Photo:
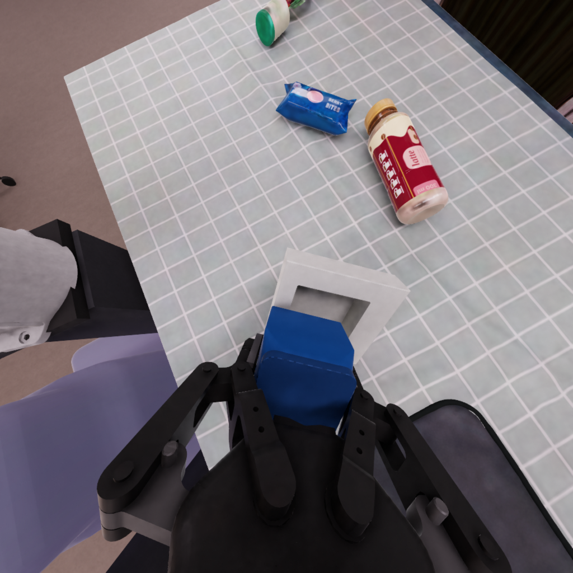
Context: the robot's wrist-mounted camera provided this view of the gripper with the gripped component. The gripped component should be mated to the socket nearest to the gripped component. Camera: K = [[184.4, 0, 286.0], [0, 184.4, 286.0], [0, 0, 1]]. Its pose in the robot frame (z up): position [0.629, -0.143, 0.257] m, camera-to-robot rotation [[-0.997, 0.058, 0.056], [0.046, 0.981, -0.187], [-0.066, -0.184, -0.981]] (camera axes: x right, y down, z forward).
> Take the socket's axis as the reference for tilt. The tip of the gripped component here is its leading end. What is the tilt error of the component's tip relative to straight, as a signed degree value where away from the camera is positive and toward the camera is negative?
+15°

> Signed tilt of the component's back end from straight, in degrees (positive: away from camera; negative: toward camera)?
-15°

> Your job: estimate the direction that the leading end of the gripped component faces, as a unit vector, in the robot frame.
[-0.01, -0.47, -0.88]

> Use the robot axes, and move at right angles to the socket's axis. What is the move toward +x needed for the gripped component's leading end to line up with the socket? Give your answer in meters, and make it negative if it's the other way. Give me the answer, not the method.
-0.023

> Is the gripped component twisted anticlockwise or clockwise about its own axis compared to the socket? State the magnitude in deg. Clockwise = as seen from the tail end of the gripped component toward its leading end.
1 degree anticlockwise

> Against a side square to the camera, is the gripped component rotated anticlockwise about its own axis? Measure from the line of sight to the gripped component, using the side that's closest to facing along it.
no

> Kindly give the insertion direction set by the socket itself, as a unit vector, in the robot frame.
[0.00, -0.68, -0.74]

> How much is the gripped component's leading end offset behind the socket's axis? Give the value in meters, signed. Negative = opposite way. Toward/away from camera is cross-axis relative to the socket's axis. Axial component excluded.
0.013

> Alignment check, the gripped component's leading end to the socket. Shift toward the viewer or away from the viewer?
toward

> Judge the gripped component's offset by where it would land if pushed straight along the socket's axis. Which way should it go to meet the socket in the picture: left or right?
Right

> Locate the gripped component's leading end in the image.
[297, 343]

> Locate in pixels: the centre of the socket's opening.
[321, 321]

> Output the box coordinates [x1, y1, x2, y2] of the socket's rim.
[278, 284, 371, 350]

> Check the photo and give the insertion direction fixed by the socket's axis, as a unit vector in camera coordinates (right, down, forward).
[0.02, -0.53, 0.85]

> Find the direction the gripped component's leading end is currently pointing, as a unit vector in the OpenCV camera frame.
[0.04, -0.30, 0.95]

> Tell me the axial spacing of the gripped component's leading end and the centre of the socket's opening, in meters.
0.011

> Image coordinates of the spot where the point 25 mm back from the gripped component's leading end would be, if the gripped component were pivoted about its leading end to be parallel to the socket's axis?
[298, 368]

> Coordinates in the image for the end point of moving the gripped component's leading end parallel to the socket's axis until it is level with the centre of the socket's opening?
[297, 334]

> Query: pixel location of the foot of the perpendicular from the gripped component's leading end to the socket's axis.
[323, 331]

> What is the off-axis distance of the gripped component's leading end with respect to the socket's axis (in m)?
0.027
